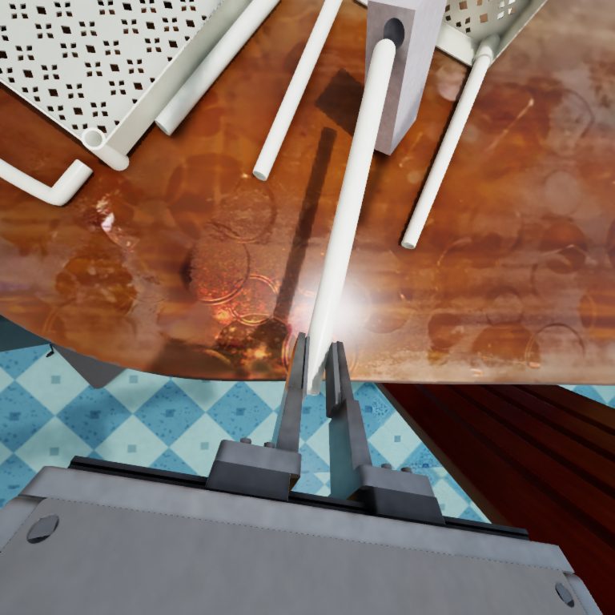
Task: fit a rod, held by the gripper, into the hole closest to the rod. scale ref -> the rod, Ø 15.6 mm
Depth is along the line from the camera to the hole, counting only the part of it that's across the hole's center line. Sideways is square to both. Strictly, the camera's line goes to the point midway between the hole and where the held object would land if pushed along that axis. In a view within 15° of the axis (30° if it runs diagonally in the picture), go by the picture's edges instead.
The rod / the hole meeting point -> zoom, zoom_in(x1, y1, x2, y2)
zoom_in(300, 0, 430, 130)
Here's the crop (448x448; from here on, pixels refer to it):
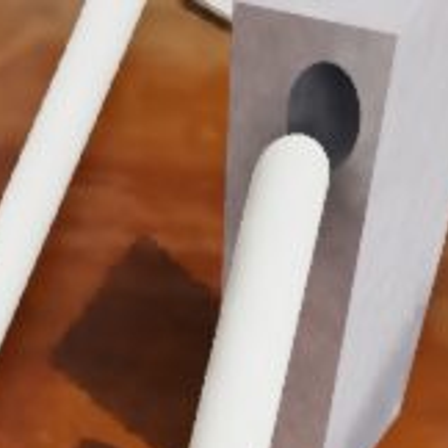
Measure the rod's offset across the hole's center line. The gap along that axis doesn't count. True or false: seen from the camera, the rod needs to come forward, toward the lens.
True
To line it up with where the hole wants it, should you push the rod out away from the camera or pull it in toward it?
Pull in
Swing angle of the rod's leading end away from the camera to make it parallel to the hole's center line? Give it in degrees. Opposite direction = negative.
-11
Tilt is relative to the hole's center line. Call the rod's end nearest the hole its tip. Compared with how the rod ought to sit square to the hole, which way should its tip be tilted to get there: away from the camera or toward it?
Toward it
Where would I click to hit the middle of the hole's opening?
[322, 120]
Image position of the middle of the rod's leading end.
[290, 180]
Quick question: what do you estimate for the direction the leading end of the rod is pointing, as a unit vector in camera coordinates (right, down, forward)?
[0.23, -0.97, 0.09]
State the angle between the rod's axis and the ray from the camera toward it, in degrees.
36°
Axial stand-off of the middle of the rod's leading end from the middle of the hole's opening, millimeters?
9 mm
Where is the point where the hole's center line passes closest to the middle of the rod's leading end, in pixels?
[297, 154]
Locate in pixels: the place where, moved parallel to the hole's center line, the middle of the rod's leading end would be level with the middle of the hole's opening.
[314, 147]
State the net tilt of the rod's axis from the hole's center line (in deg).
22°
